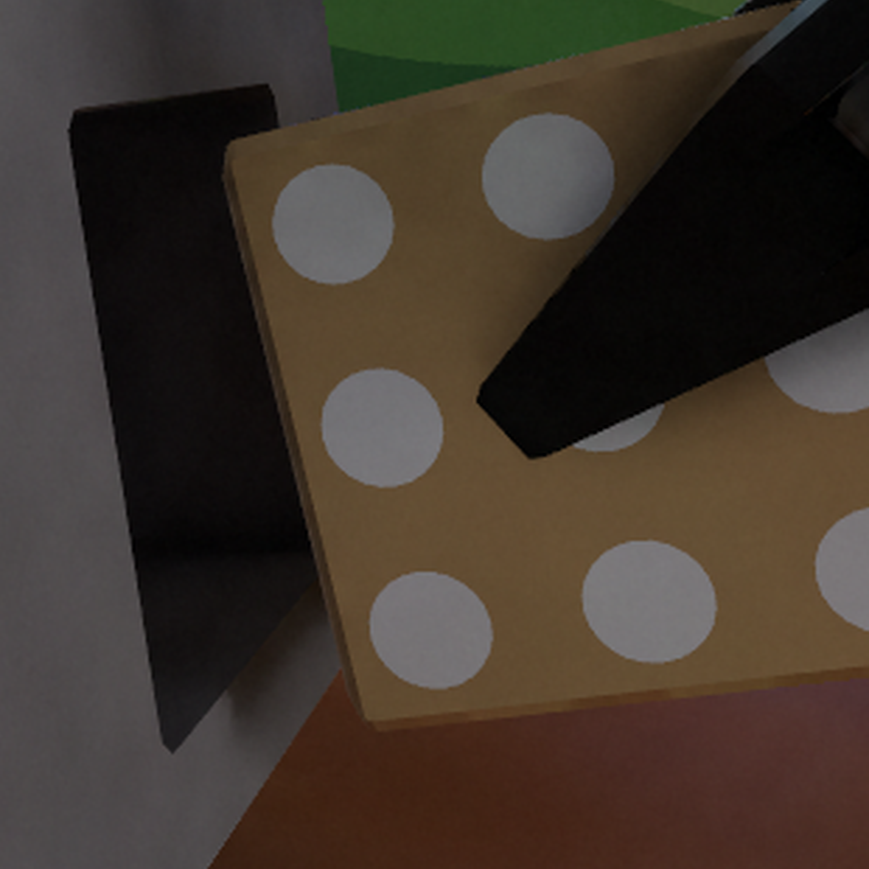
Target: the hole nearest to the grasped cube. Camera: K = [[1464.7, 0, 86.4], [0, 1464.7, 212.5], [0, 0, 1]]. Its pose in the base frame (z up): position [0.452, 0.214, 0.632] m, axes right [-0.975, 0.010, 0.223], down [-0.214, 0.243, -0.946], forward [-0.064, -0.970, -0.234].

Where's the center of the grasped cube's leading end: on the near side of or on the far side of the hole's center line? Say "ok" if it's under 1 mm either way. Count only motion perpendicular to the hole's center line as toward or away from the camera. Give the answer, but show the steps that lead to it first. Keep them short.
Leading end at (324, 383), hole at (227, 369)
Gap along the axis ≈ 5.5 mm
Pushed straight in, it lands at (274, 386)
Its miss has a component of 45.4 px to the far side
Scale that way ≈ 3.39 px/mm
Offset = 45.4 / 3.39 = 13.4 mm
So: Far side

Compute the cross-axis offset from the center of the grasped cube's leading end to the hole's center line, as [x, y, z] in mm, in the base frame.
[7.3, 10.6, 4.3]

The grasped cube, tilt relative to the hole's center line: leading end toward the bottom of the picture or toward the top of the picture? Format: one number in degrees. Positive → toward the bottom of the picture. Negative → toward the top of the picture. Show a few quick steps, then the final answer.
Leading end at (324, 383)
10 mm back along its center line: (420, 365)
If it were straight, that would be at (420, 377)
The difference has a component of 12.1 px toward the top of the picture
At about 9.99 px/mm, that's 12.1 / 9.99 = 1.2 mm
Its back end leans asin(1.2 / 10) = 7° that way, so its leading end points toward the bottom of the picture
So: 7

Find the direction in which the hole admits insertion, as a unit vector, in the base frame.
[0.82, -0.40, -0.40]

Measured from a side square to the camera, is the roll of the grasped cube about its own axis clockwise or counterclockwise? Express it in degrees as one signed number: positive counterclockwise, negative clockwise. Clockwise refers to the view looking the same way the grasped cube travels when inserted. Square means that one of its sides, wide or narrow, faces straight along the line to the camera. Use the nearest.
10

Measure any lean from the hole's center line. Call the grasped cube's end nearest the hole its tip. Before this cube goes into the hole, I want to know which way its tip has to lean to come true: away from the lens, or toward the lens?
Away from the lens

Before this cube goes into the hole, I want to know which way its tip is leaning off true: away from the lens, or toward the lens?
Toward the lens

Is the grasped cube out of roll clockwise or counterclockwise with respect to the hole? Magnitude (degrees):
0 degrees

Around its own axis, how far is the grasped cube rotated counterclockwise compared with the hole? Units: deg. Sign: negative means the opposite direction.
0

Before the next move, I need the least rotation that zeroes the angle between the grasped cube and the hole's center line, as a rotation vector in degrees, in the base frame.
[-5, -4, -7]
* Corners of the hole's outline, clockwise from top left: (64, 110), (272, 82), (340, 548), (165, 764)
